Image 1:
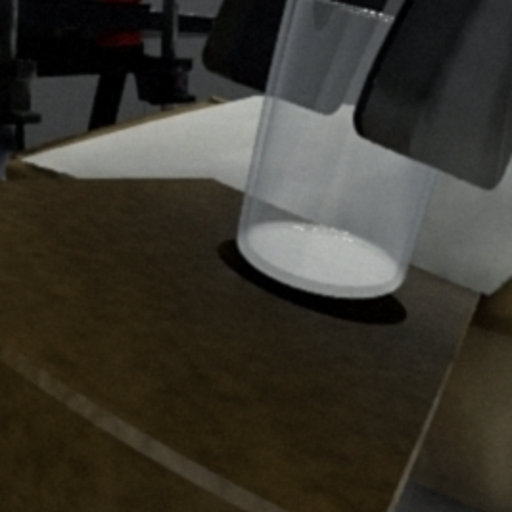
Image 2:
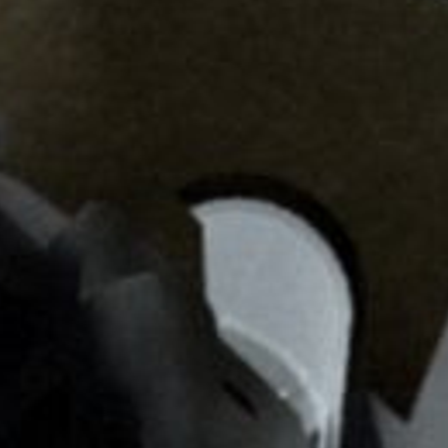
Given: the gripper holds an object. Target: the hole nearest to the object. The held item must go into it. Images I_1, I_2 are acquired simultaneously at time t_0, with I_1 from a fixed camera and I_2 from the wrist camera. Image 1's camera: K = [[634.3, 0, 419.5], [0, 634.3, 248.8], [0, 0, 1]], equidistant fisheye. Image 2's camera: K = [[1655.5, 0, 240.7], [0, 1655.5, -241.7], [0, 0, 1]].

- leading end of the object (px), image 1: (320, 260)
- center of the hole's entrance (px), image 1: (313, 278)
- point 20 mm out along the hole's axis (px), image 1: (369, 130)
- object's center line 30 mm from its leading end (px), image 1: (382, 26)
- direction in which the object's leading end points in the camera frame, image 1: [-0.28, 0.91, 0.31]
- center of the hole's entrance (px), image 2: (240, 301)
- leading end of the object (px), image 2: (241, 303)
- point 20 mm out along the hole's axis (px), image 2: (241, 356)
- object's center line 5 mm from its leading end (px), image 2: (235, 323)
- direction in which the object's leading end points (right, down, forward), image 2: [0.12, -0.05, 0.99]
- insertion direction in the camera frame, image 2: [0.00, 0.08, 1.00]
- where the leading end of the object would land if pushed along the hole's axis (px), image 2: (241, 297)
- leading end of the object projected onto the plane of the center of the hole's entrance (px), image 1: (313, 278)
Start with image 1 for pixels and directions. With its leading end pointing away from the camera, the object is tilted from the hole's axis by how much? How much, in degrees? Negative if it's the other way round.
8
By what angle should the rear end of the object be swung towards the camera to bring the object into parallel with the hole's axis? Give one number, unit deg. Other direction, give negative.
-8
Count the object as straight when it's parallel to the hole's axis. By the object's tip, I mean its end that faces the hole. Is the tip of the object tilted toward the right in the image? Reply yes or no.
yes
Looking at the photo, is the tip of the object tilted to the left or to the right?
To the right.
